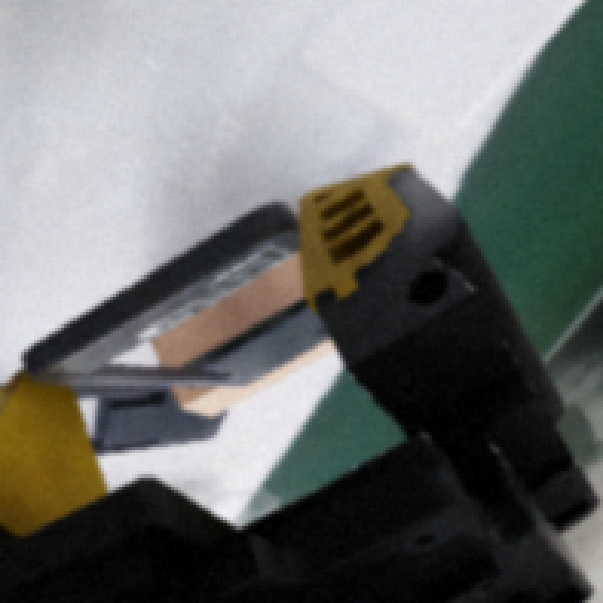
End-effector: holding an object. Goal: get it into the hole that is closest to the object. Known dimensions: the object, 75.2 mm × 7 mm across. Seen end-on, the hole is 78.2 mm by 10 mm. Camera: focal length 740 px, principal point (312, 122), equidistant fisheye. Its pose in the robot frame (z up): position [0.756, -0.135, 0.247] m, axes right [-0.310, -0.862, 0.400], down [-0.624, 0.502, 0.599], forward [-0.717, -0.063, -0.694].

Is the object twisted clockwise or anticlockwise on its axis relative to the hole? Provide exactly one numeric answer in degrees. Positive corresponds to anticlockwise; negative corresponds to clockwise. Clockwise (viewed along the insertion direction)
-1
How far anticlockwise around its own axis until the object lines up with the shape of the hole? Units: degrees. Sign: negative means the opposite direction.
1
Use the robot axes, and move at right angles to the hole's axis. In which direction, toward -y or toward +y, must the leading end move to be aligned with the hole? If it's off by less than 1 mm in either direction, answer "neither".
+y
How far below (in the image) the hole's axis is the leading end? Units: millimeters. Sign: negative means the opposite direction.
5.3
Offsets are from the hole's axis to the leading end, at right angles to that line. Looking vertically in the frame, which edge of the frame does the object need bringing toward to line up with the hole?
The top edge
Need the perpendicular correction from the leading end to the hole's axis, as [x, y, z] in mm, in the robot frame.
[3.7, 16.0, -14.2]
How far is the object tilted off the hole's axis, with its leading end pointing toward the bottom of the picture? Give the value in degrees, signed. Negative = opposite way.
-8
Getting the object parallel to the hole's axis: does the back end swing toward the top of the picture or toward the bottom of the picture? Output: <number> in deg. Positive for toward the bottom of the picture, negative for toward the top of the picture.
-8
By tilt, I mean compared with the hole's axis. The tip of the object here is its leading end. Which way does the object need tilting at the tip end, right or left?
Left
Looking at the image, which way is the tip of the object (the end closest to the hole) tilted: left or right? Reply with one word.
right
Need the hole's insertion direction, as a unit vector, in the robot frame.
[-0.97, 0.00, -0.25]
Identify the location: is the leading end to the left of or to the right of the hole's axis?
right
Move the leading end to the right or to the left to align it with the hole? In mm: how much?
left, 21.1 mm
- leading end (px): (317, 337)
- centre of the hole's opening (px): (272, 329)
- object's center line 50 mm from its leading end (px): (284, 330)
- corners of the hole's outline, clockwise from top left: (191, 362), (344, 275), (355, 294), (201, 381)
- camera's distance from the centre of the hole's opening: 32.6 cm
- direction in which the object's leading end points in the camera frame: [0.25, 0.33, 0.91]
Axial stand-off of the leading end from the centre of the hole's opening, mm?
Can't tell exactly from this far: about 0 to 34 mm. A closer look would settle it.
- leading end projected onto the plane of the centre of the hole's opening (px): (320, 339)
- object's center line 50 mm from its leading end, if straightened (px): (290, 311)
